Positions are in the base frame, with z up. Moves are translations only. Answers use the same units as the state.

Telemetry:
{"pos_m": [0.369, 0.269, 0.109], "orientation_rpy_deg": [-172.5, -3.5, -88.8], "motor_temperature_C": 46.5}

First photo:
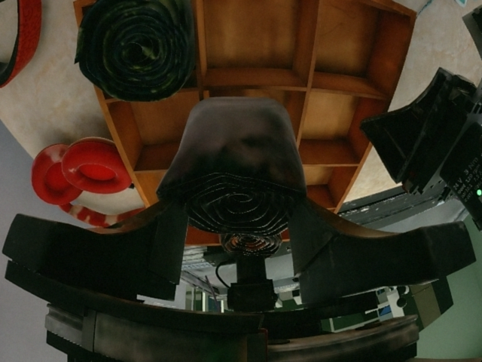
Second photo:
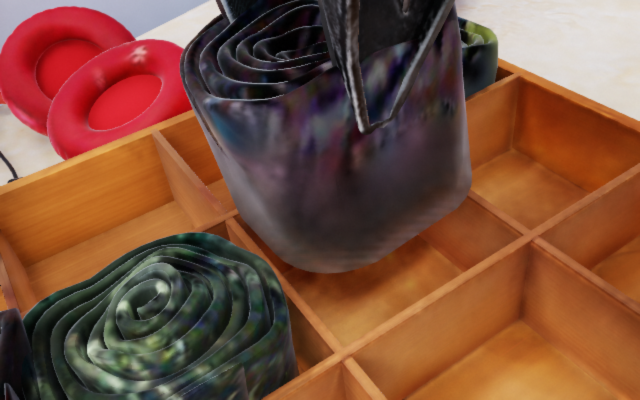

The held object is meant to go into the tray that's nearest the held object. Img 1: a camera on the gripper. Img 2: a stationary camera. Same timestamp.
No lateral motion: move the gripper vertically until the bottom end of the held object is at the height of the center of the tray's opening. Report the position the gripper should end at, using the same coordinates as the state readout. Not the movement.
[0.369, 0.269, 0.099]
